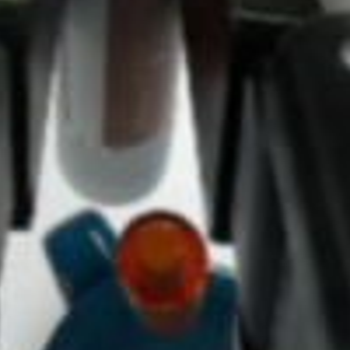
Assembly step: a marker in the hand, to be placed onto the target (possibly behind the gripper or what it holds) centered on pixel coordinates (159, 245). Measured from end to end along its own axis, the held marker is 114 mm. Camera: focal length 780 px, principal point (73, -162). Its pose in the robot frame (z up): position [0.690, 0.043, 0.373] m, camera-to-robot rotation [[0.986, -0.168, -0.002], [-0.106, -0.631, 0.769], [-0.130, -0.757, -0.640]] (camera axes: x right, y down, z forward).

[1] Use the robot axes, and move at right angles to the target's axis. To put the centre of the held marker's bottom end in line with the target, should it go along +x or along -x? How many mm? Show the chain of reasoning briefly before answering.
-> Move right ≈ 5.3 mm, along [1.00, 0.00, 0.00]
Move farther from the camera ≈ 1.5 mm, along [0.00, 1.00, 0.00]
x: 5.3 × 1.0 + 1.5 × 0.0 = 5.3 mm
So: 5.3 mm +x

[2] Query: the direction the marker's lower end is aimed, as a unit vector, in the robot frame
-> [-0.12, 0.02, -0.99]

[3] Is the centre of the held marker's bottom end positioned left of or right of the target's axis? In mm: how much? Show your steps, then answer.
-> Lower end at (112, 150), target at (159, 245)
Gap along the axis ≈ 41.4 mm
Pushed straight on, it lands at (133, 258)
Its miss has a component of 27.3 px left
Scale that way ≈ 5.15 px/mm
Offset = 27.3 / 5.15 = 5.3 mm
So: 5.3 mm left

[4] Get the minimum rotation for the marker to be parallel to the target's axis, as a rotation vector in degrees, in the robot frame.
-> [-1, -7, 0]

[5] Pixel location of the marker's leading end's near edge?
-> (120, 207)

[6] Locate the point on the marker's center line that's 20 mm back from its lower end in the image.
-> (116, 80)

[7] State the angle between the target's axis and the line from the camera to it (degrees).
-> 22

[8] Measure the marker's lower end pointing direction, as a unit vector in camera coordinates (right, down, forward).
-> [0.00, 0.76, 0.65]

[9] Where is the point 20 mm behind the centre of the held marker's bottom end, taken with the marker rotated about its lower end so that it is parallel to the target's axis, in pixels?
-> (98, 80)
